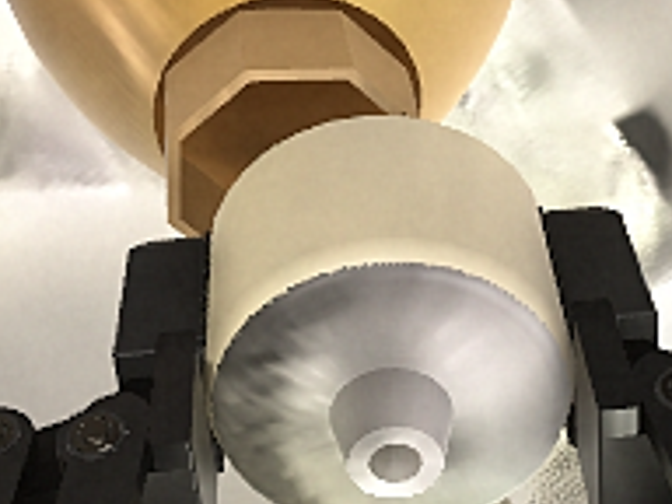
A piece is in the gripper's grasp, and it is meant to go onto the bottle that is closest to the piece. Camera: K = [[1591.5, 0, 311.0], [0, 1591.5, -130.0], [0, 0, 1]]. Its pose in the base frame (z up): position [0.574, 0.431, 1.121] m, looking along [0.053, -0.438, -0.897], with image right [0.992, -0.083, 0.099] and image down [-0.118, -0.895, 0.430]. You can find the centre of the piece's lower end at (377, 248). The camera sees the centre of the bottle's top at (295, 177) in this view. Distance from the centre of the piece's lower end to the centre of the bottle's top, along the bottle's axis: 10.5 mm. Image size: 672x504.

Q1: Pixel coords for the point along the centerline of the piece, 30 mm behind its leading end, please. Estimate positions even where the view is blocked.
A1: (393, 454)

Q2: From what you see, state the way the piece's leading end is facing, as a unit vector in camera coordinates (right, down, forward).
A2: [-0.01, -0.43, 0.90]

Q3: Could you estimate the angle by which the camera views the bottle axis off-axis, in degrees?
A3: 37°

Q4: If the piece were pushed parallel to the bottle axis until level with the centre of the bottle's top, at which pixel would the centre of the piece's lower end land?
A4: (365, 190)

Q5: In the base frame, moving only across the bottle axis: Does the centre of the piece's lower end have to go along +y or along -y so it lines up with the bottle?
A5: +y

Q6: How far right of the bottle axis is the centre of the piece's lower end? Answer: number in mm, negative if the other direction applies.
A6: 7.7

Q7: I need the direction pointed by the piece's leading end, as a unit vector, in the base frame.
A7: [0.09, -0.01, -1.00]

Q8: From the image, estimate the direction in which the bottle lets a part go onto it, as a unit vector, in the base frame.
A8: [0.00, 0.00, -1.00]

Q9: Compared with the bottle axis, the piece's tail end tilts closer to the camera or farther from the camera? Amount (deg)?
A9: closer, 1°

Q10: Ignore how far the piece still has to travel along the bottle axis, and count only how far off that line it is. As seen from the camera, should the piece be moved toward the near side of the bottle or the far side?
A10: near

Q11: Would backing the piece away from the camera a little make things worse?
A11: Yes
